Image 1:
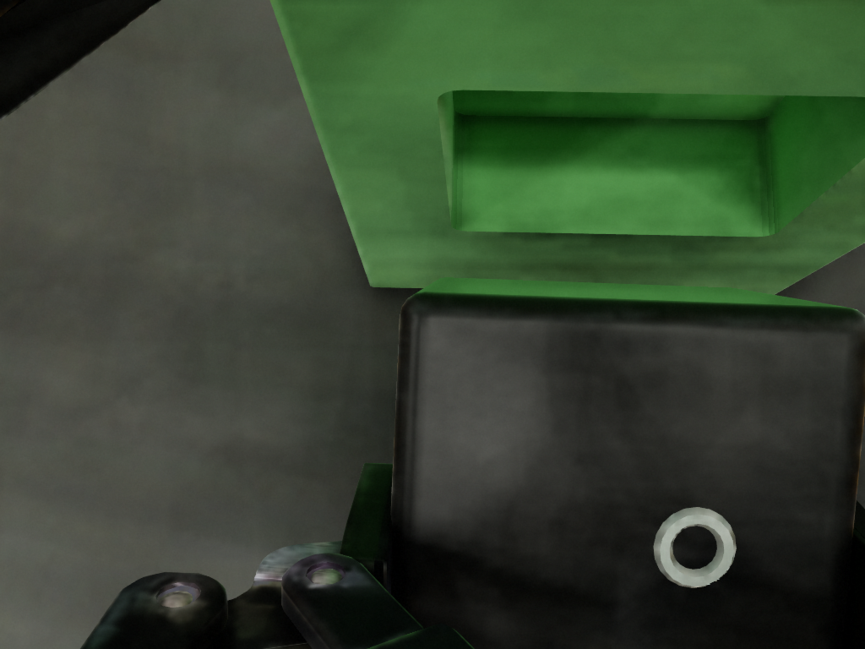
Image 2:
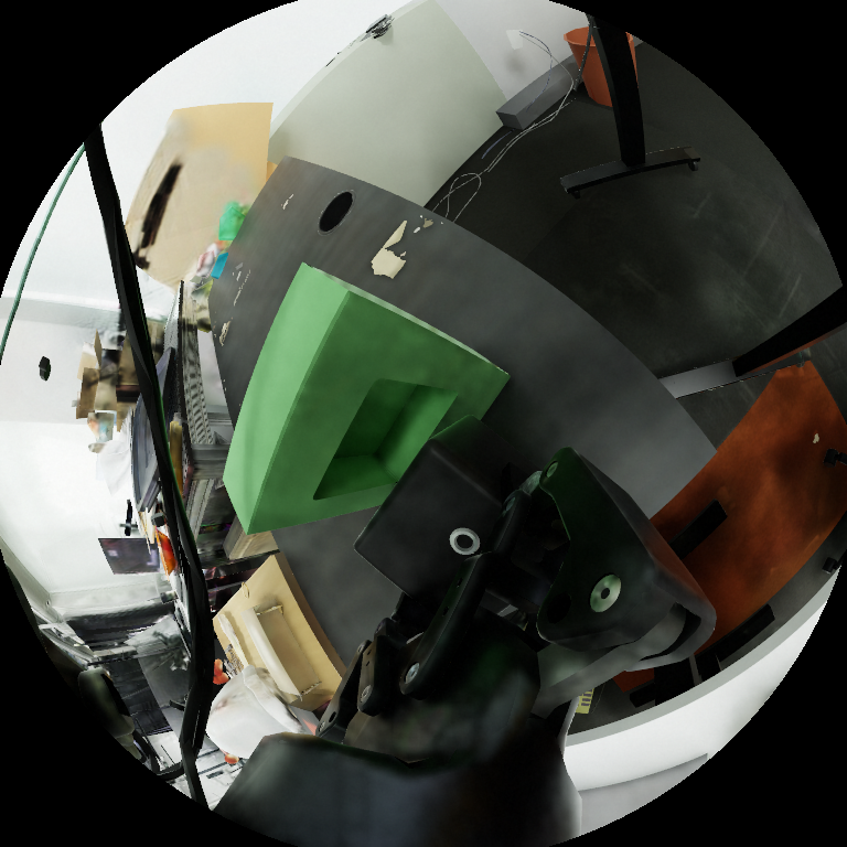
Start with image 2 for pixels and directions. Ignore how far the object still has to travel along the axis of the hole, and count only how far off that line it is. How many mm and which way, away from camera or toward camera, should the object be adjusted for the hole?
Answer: 7 mm toward the camera.
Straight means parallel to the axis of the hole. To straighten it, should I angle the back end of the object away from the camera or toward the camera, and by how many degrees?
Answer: Toward the camera, 15 degrees
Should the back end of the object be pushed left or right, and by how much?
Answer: Left, 7°
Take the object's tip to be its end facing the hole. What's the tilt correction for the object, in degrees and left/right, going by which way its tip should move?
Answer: 7° right
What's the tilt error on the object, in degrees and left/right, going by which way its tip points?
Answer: 7° left
